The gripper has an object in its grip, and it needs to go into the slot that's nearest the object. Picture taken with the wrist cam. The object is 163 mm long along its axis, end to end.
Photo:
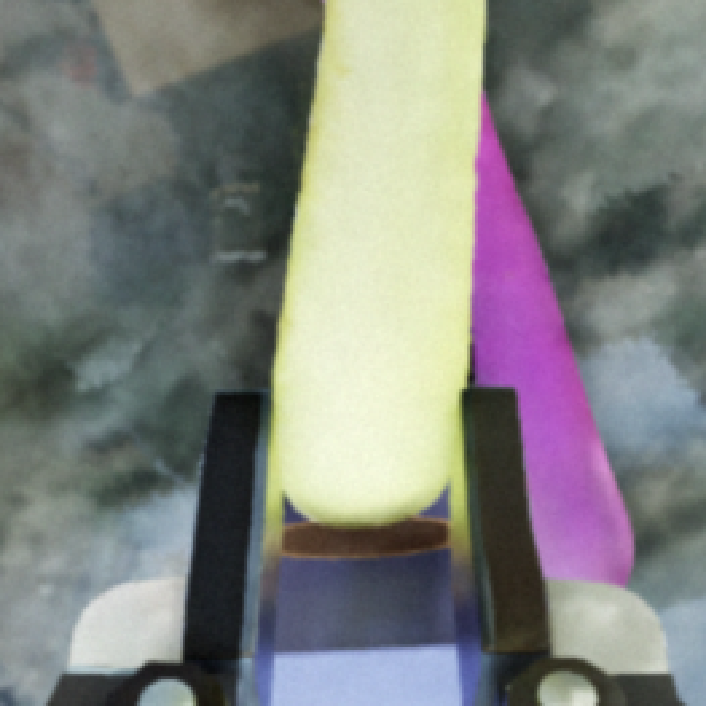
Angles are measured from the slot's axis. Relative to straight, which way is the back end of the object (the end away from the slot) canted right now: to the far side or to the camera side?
Far side
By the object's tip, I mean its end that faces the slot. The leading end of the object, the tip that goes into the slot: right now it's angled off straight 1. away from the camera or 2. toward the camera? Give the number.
2
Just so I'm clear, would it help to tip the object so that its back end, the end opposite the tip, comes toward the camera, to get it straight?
Yes
